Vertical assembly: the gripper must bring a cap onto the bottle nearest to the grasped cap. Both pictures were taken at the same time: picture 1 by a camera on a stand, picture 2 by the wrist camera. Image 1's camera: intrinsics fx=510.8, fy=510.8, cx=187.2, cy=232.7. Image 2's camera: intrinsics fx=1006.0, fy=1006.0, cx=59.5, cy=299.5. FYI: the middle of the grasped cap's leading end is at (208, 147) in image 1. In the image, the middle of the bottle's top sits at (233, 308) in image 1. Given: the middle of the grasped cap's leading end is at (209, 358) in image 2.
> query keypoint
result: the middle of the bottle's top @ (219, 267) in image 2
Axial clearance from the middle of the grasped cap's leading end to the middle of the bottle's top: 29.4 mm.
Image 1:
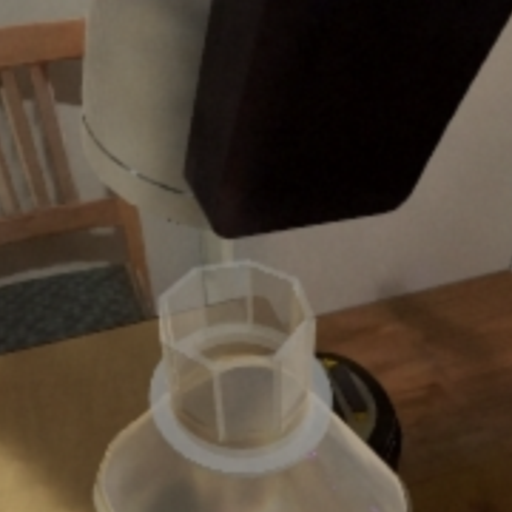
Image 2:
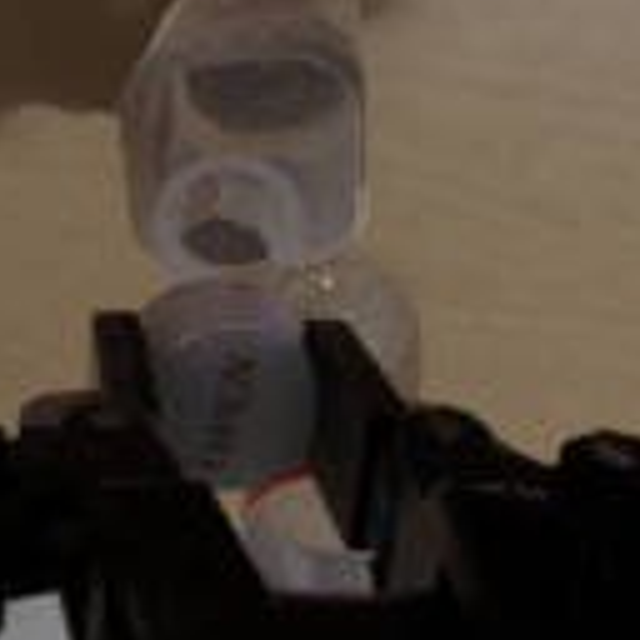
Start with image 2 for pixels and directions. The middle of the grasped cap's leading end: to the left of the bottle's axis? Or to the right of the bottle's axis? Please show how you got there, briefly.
Leading end at (209, 358), bottle at (219, 267)
Gap along the axis ≈ 29.4 mm
Pushed straight on, it lands at (225, 280)
Its miss has a component of 8.0 px right
Scale that way ≈ 5.02 px/mm
Offset = 8.0 / 5.02 = 1.6 mm
Answer: Right

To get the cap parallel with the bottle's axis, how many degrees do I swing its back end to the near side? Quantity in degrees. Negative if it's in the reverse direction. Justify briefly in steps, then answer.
Leading end at (209, 358)
20 mm back along its center line: (227, 409)
If it were straight, that would be at (196, 426)
The difference has a component of 19.5 px to the near side
At about 5.03 px/mm, that's 19.5 / 5.03 = 3.9 mm
Its back end leans asin(3.9 / 20) = 11° that way, so its leading end points to the far side
Answer: -11

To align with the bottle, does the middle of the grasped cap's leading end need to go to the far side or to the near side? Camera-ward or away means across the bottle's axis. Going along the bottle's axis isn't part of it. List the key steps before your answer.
Image 2: leading end at (209, 358), bottle at (219, 267)
Image 1: leading end at (208, 147), bottle at (233, 308)
Let g be the gap along the axis, d the offset away from image 2's camera, and s the offset to the right in image 2
s ≈ 1.6 mm
In image 2 it looks 16.2 mm out along the axis: 0.48 g + 0.88 d - 0.01 s = 16.2
In image 1 it looks 20.0 mm out along the axis: 0.73 g - 0.21 d - 0.65 s = 20.0
Solving: g = 29.5 mm, d = 2.3 mm
Answer: Near side

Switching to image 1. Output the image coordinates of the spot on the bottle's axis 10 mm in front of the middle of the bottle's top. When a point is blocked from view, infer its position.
(230, 259)

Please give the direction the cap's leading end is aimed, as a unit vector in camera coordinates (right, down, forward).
[-0.15, 0.72, 0.68]

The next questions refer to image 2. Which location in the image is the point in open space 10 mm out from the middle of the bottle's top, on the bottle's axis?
(214, 292)

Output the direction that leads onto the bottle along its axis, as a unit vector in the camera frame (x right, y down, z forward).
[0.23, -0.49, 0.84]

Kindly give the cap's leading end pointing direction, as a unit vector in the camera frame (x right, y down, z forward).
[0.00, -0.35, 0.94]

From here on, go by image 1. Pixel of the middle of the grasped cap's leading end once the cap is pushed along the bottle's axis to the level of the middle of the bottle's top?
(222, 319)
